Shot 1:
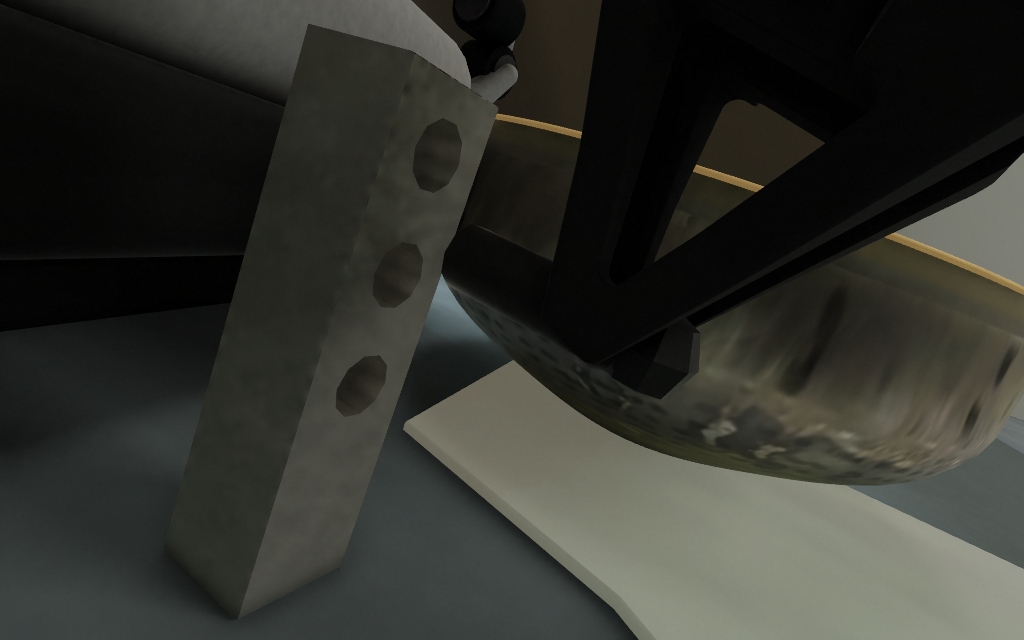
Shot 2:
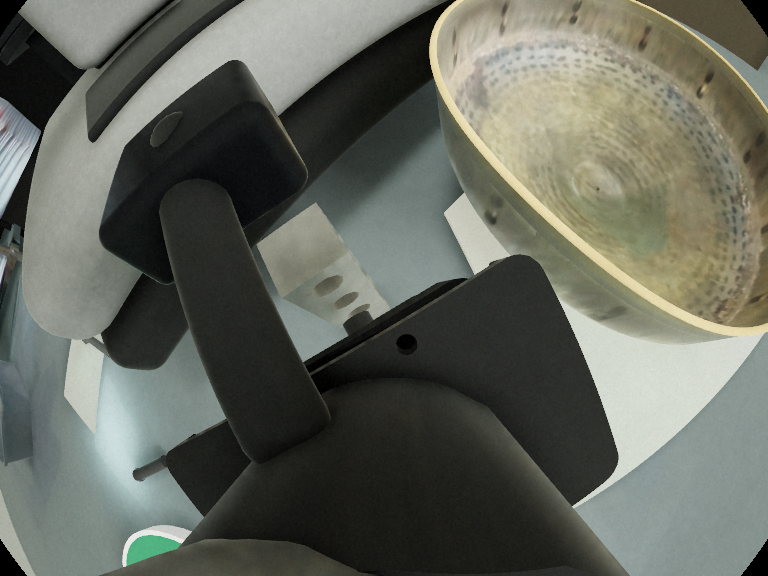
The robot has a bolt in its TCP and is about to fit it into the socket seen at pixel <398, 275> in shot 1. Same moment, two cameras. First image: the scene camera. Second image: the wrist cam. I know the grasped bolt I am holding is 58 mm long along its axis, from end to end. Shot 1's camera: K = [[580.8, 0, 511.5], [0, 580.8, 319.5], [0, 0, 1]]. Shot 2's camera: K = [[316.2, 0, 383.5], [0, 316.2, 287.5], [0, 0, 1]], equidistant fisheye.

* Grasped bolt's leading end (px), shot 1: x=464, y=255
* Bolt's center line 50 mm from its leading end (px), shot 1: x=655, y=353
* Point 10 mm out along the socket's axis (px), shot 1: x=429, y=290
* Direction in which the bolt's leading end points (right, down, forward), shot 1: [-0.79, -0.43, 0.44]
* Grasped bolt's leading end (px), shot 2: x=355, y=318
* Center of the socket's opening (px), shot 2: x=345, y=300
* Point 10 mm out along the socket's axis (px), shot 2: x=354, y=315
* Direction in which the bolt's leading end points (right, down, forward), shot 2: [-0.51, -0.82, 0.28]
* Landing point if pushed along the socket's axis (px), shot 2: x=341, y=295
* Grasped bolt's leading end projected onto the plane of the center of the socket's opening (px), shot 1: x=415, y=233

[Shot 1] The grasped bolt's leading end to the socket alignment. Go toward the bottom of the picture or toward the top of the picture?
Down

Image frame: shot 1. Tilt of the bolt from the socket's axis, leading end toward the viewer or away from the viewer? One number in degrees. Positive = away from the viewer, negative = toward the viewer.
1

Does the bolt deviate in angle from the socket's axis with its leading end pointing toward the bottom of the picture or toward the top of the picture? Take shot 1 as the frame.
Up
